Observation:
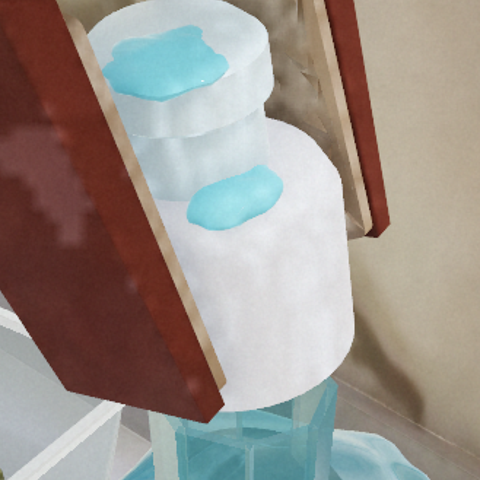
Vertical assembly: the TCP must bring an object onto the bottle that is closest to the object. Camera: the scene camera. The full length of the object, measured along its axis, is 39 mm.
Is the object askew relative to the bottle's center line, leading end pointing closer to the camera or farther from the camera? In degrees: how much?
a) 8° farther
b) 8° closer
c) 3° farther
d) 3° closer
c
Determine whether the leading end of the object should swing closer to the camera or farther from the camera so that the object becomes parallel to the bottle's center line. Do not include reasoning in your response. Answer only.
closer
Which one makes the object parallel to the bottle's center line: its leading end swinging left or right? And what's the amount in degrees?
left, 9°
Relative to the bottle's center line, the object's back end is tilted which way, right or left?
left
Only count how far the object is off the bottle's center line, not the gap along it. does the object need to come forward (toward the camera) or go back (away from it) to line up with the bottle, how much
forward, 6.4 mm
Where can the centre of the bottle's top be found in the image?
(243, 385)
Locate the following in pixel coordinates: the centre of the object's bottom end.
(241, 332)
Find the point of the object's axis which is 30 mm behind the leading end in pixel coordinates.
(195, 111)
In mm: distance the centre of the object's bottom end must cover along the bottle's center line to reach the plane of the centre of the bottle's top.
4.2 mm
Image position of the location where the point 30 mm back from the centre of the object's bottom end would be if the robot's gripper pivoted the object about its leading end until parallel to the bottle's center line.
(240, 103)
